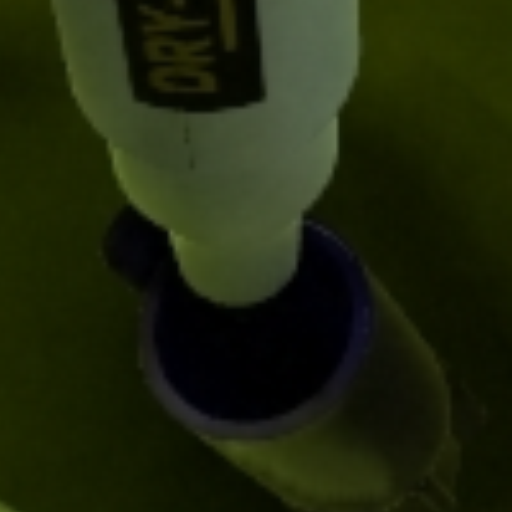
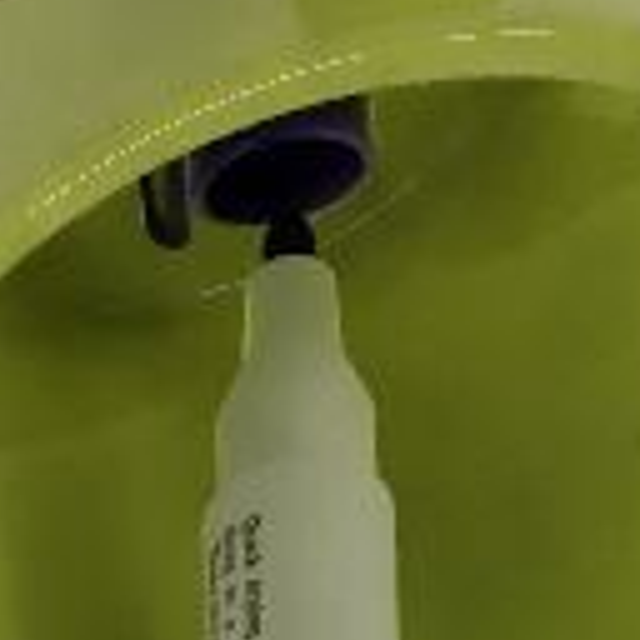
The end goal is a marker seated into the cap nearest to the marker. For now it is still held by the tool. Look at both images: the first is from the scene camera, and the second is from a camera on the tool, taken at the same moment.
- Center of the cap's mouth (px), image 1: [252, 321]
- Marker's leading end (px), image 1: [245, 311]
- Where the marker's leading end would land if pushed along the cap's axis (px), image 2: [284, 180]
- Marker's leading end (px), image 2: [288, 207]
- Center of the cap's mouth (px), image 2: [283, 182]
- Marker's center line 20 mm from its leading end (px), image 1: [224, 138]
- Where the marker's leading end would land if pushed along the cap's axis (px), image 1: [256, 321]
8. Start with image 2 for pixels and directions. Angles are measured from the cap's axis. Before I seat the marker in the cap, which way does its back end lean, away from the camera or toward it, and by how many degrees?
Toward the camera, by 17 degrees.
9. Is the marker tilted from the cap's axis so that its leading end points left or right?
Right
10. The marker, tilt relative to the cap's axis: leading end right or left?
Right
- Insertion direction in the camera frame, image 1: [0.26, 0.28, 0.92]
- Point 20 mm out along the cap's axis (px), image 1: [142, 214]
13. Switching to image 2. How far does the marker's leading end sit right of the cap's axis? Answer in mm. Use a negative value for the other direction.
0.1
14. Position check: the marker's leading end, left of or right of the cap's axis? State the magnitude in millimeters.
0.1 mm right
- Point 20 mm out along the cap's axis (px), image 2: [313, 434]
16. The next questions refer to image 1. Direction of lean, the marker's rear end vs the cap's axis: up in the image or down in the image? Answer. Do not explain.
Up
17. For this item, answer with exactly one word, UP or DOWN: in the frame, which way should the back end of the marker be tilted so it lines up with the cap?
DOWN
